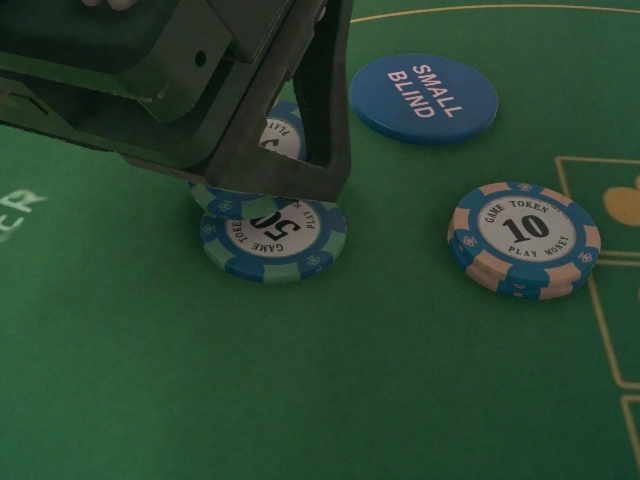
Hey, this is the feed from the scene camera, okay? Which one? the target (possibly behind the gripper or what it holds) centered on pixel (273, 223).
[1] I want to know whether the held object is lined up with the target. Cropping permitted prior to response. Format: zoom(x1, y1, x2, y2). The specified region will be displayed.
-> zoom(130, 60, 420, 350)
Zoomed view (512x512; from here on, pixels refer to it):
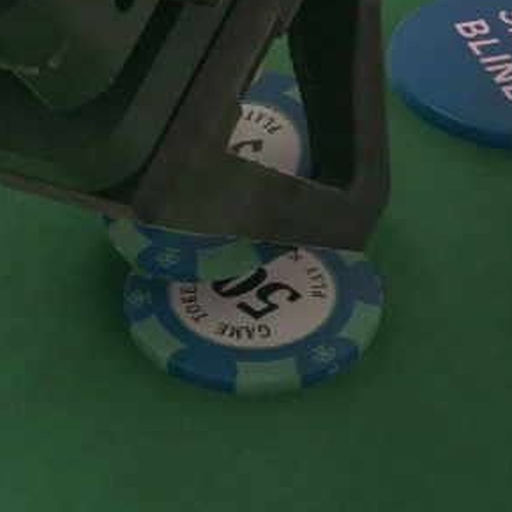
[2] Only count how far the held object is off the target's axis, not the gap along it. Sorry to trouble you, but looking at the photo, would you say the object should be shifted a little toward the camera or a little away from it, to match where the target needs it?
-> toward
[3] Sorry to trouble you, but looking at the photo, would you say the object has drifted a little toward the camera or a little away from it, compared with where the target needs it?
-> away
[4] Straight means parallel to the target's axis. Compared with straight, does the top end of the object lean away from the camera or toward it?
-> toward
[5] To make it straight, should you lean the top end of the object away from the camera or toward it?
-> away
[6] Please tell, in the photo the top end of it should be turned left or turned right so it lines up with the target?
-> right
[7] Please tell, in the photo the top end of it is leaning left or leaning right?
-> left
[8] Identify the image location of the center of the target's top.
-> x=253, y=289
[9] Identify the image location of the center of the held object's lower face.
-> x=227, y=179
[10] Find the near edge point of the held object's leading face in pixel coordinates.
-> x=235, y=279
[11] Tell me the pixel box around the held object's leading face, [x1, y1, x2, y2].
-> [108, 83, 351, 284]
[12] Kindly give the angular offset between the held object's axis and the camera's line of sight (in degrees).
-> 46.3°
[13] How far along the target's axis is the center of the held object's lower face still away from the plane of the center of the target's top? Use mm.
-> 12.8 mm
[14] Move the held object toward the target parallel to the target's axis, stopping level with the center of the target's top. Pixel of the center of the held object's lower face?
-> x=228, y=243
